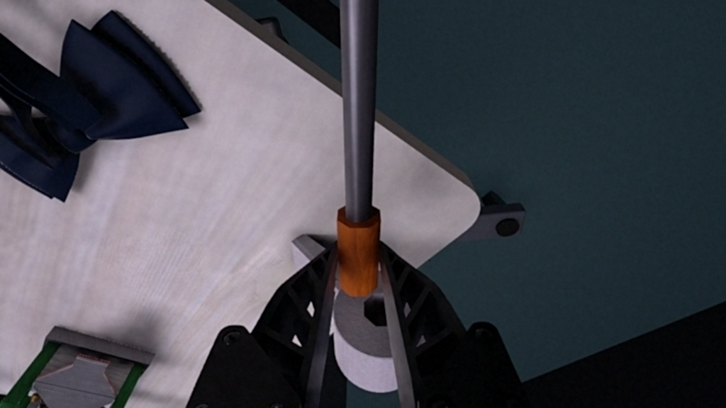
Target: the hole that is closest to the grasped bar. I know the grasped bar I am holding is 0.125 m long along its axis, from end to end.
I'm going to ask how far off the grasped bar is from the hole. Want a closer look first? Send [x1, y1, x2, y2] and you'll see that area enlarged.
[260, 188, 480, 408]
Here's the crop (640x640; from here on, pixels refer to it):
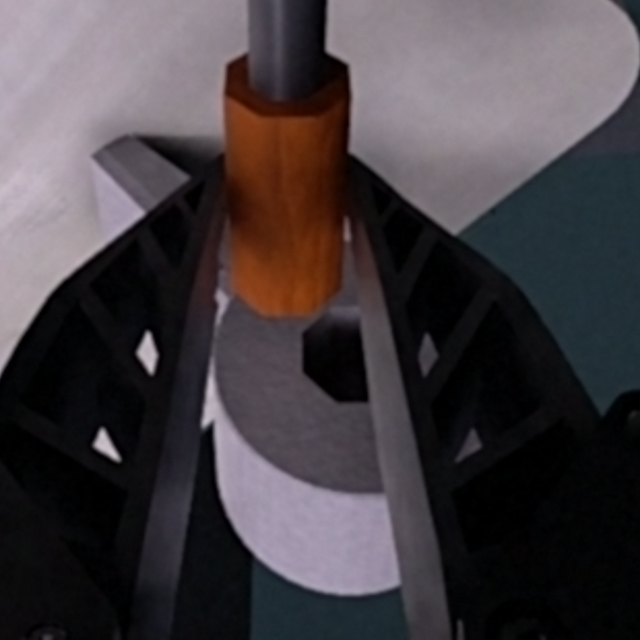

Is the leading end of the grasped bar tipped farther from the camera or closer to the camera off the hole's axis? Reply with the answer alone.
closer

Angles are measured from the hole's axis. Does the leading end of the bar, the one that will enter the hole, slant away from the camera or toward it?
toward

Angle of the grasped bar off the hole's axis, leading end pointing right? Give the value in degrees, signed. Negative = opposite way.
1

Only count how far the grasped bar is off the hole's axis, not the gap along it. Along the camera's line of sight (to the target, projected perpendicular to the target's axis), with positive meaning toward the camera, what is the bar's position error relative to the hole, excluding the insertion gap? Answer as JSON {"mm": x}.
{"mm": 4}
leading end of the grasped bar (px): x=286, y=273
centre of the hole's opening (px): x=356, y=352
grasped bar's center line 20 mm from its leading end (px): x=287, y=180
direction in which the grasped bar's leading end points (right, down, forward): [-0.01, 0.82, 0.58]
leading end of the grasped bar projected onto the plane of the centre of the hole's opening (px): x=284, y=369
